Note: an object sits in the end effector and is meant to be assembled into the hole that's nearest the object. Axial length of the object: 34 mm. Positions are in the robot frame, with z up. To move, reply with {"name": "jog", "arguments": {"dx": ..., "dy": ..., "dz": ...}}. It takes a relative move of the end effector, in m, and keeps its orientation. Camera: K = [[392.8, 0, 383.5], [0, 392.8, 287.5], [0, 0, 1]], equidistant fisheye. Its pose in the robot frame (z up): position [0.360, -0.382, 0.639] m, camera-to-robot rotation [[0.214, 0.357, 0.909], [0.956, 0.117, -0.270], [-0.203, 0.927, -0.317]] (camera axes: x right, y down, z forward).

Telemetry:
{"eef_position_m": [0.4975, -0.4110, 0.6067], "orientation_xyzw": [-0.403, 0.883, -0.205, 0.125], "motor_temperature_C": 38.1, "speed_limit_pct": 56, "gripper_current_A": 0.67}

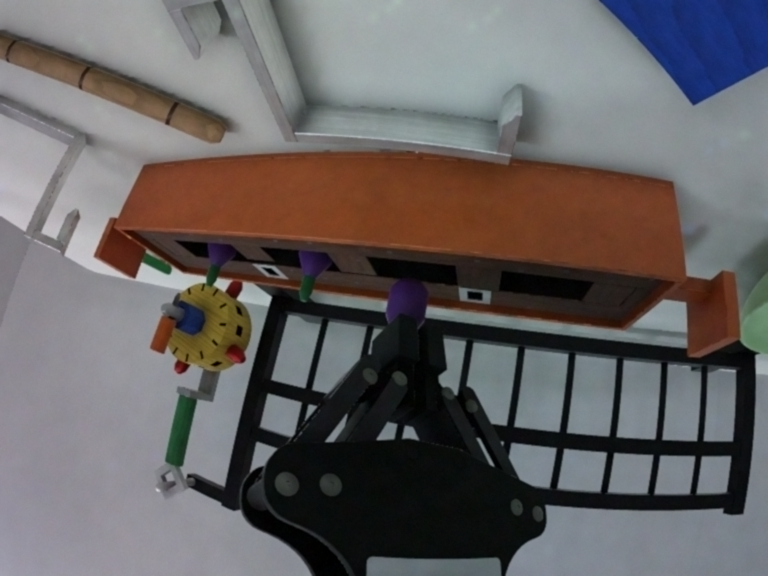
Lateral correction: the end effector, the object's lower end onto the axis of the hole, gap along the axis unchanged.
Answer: {"name": "jog", "arguments": {"dx": 0.0029, "dy": -0.0011, "dz": 0.0000}}

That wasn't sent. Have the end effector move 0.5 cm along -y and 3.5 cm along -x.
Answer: {"name": "jog", "arguments": {"dx": -0.0350, "dy": -0.0050, "dz": 0.0000}}
